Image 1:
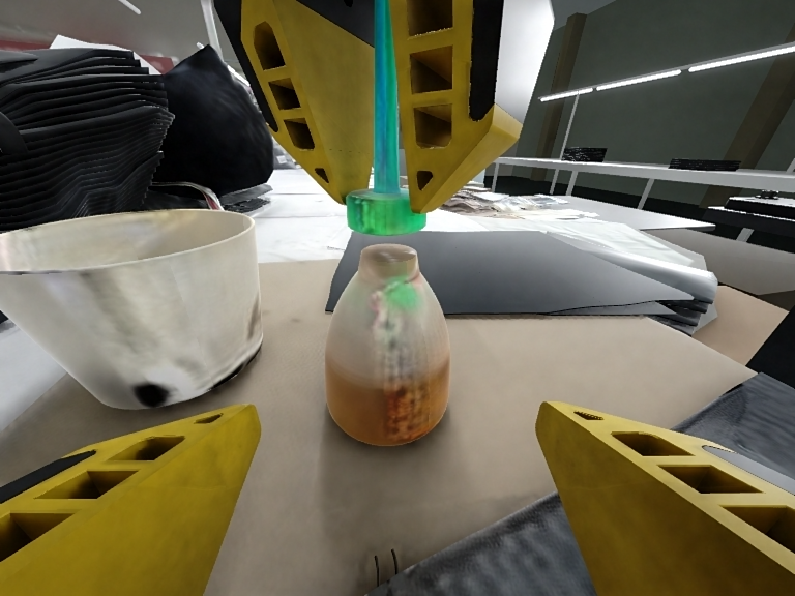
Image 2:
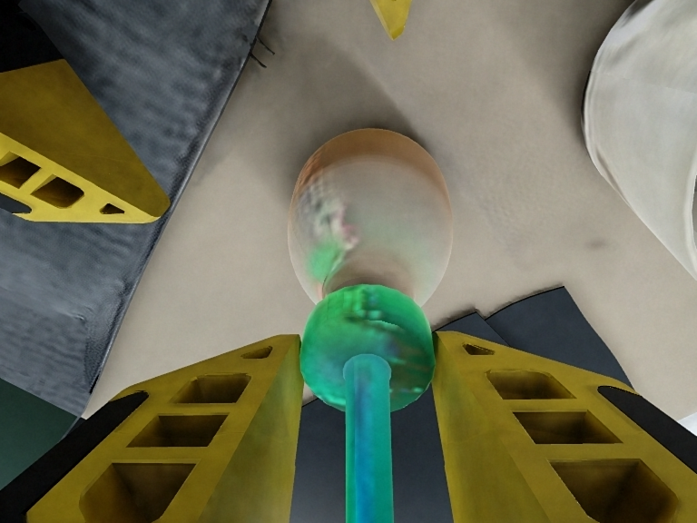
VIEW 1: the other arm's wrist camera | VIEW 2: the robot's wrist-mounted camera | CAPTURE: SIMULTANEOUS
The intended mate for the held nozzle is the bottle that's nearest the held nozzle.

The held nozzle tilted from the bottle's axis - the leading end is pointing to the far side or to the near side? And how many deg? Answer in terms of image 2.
1 degree to the far side
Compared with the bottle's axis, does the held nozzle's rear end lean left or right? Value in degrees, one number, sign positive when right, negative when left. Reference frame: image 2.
1
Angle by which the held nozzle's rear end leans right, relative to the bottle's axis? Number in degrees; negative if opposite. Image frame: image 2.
1
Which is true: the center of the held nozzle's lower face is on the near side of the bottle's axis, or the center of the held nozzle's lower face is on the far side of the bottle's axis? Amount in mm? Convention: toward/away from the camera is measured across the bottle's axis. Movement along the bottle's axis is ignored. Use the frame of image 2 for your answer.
2 mm to the near side
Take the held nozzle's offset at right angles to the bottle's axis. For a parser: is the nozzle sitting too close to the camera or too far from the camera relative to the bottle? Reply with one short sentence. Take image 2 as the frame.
It is too close to the camera.
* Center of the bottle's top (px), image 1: (389, 252)
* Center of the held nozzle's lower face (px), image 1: (387, 225)
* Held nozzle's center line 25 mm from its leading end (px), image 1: (385, 156)
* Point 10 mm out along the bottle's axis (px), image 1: (389, 229)
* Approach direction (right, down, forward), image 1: [-0.02, 0.88, 0.48]
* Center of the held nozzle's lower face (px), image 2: (367, 336)
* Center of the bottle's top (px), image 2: (367, 313)
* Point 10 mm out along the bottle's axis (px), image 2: (367, 336)
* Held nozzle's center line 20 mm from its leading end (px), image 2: (366, 396)
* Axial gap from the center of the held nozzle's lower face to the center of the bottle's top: 12 mm
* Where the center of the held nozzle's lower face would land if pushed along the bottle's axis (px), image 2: (367, 308)
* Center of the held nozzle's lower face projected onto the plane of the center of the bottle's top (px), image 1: (386, 253)
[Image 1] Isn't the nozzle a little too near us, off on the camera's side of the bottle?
Yes
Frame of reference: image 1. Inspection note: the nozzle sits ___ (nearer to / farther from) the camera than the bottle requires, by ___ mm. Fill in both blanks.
Nearer to, 1 mm
